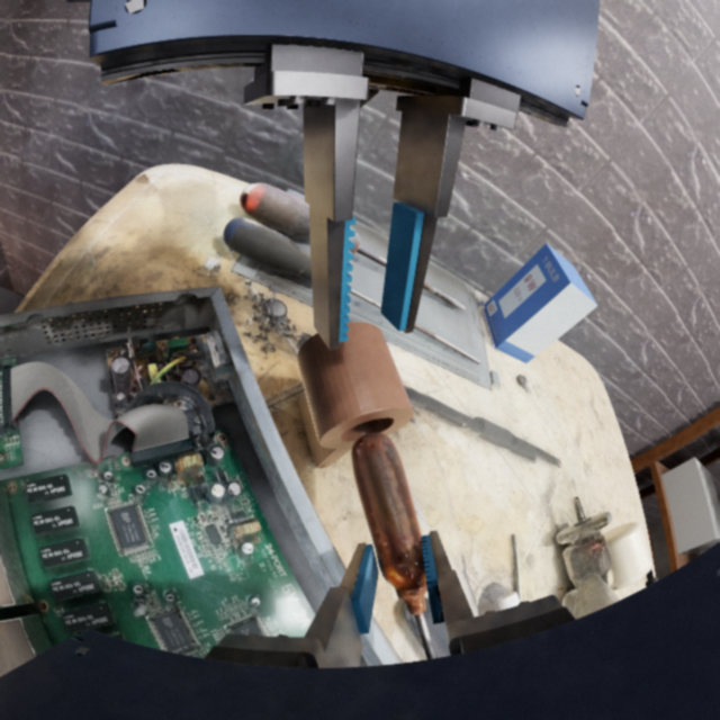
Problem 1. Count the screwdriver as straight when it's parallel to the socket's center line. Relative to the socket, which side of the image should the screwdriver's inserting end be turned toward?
Left
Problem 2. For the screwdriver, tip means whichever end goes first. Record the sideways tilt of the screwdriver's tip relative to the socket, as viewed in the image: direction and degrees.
Right, 3°
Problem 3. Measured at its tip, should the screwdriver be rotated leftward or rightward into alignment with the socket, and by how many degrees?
Leftward, 3°
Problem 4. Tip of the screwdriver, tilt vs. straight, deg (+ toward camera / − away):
-12°
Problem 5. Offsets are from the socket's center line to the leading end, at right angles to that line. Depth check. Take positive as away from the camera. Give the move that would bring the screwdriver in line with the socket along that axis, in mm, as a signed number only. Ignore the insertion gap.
-5.2
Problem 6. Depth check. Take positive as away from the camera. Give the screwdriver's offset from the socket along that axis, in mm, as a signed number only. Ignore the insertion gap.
+5.2
